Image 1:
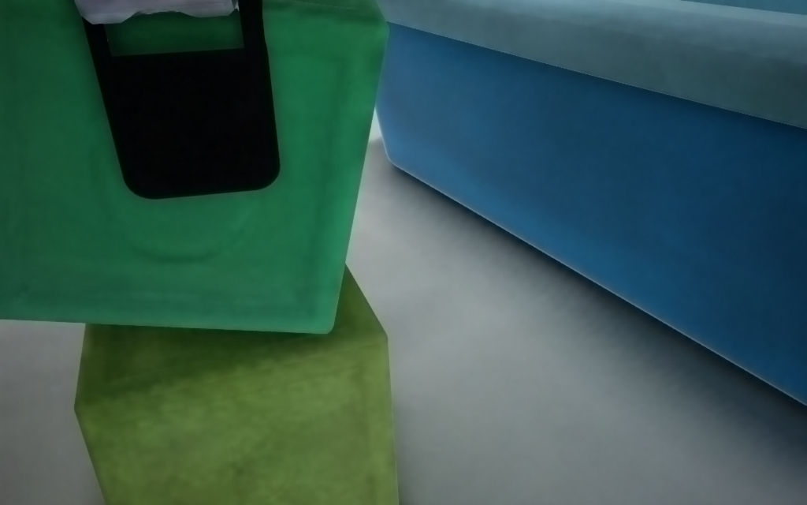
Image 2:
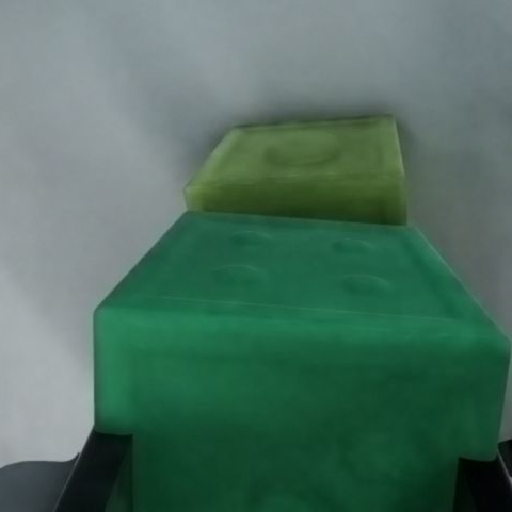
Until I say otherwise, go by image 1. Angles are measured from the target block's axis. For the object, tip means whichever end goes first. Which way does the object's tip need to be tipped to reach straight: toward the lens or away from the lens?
Toward the lens, by 8°.
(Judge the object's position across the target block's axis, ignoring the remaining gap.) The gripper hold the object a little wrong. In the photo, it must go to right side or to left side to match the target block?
Right side
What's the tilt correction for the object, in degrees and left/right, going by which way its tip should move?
12° right
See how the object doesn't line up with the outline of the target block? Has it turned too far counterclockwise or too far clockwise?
clockwise
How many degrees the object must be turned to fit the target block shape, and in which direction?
10° counterclockwise
